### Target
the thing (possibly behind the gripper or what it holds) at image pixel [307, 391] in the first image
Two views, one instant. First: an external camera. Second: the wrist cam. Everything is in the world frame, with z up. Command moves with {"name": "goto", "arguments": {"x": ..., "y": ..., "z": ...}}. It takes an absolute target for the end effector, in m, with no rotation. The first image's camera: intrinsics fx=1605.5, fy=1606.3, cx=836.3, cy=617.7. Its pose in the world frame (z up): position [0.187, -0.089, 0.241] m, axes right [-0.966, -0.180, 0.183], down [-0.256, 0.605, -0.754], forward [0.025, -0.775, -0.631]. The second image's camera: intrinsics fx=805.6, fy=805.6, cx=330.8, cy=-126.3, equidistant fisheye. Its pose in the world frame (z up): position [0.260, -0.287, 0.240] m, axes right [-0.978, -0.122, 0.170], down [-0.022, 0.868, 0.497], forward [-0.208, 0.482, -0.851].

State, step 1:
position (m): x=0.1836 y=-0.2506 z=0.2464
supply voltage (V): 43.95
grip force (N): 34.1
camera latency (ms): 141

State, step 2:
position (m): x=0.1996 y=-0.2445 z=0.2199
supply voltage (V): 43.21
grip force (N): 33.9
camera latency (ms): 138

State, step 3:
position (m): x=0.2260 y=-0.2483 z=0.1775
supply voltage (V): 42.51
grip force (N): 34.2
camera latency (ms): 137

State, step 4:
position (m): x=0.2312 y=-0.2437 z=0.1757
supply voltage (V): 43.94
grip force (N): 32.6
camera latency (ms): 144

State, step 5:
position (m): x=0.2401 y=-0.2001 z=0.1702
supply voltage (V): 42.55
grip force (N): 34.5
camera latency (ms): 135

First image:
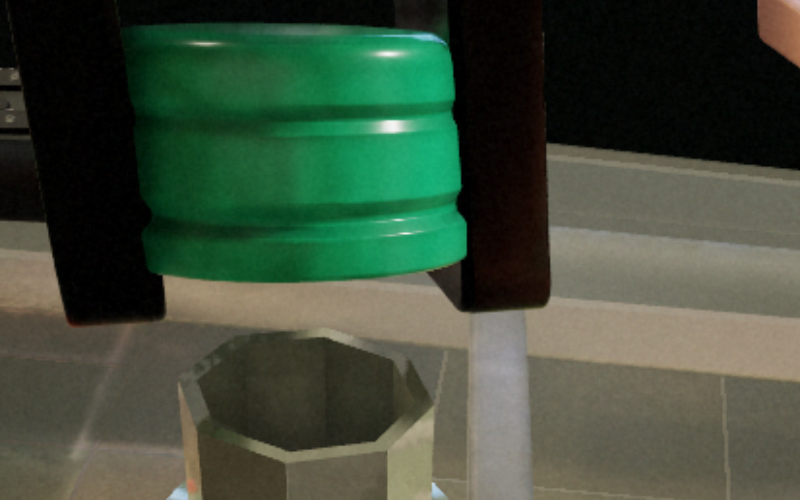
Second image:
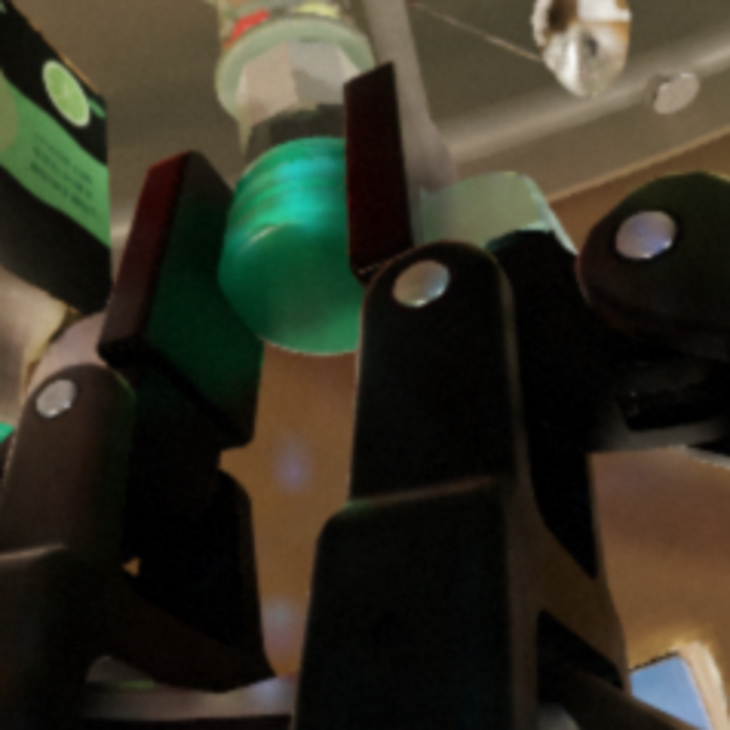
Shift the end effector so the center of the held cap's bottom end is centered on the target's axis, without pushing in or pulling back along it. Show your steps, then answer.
Now at x=0.2401 y=-0.2001 z=0.1702
Move by x=-0.0001 y=0.0001 z=0.0000
x: 0.2401 - 0.0001 = 0.2400
y: -0.2001 + 0.0001 = -0.2000
z: 0.1702 + 0.0000 = 0.1702
So: {"name": "goto", "arguments": {"x": 0.2400, "y": -0.2000, "z": 0.1702}}
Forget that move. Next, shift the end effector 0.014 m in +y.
{"name": "goto", "arguments": {"x": 0.2401, "y": -0.1861, "z": 0.1702}}
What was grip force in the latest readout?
34.5 N
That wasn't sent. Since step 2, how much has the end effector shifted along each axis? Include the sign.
x=0.0405 y=0.0444 z=-0.0497
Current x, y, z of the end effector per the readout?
x=0.2401 y=-0.2001 z=0.1702
